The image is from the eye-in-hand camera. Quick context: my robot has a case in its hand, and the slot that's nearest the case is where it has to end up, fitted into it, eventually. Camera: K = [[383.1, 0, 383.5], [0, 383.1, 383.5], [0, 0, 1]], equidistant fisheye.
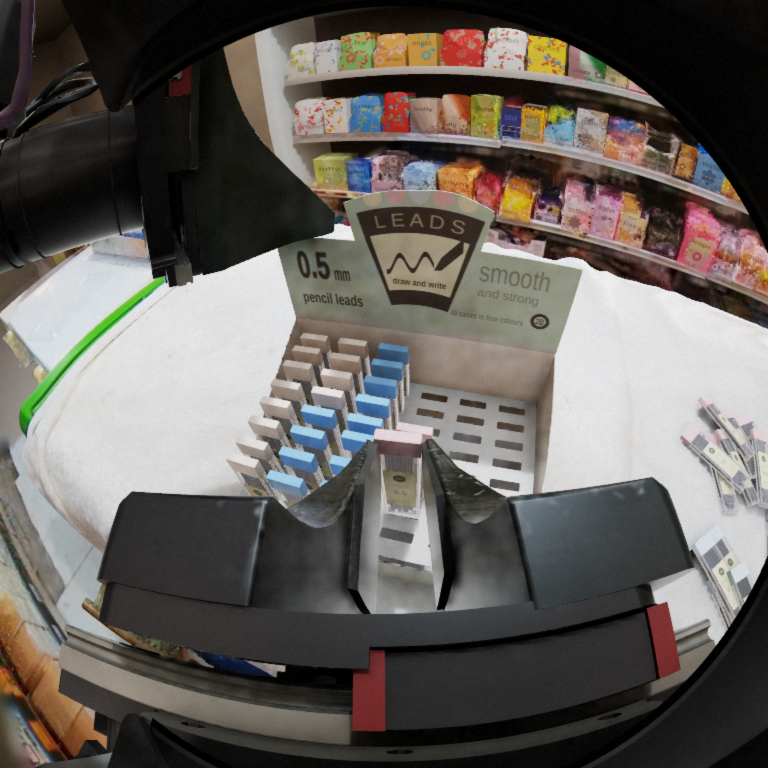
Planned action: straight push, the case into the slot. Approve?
No. Twist the case 5 deg clockwise, as seen from its tail end. Then slide it straight in.
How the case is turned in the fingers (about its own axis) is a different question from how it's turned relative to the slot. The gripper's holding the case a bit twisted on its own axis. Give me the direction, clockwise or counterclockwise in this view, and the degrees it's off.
Clockwise, 11°
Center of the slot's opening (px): (403, 512)
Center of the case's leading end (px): (402, 511)
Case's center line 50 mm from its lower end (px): (399, 466)
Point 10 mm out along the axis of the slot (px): (403, 504)
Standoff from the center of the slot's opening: 1 mm
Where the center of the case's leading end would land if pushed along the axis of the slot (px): (402, 512)
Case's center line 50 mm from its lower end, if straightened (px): (400, 463)
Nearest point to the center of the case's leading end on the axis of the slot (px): (403, 511)
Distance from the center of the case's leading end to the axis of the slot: 0 mm
